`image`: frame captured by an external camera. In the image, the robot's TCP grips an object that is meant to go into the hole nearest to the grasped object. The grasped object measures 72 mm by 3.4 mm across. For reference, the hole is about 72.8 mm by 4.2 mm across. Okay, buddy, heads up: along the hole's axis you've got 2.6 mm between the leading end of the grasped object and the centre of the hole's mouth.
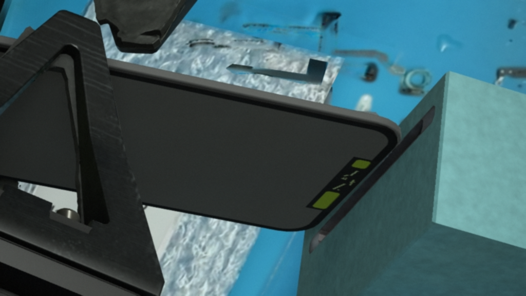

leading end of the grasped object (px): (358, 182)
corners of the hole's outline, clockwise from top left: (423, 117), (422, 131), (317, 244), (319, 231)
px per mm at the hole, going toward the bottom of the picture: 3.7
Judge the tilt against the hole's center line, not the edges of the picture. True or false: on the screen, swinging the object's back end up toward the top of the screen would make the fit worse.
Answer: False
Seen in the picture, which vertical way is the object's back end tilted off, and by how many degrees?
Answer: Down, 5°
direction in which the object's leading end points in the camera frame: [0.94, 0.19, 0.30]
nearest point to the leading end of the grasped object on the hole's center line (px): (358, 181)
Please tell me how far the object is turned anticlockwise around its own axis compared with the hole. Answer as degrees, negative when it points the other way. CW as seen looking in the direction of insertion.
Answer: -1
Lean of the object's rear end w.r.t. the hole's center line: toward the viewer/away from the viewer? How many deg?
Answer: 4 degrees toward
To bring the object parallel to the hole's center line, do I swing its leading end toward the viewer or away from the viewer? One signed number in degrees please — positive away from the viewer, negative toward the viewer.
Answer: -4
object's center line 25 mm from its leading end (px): (271, 165)
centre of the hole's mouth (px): (367, 184)
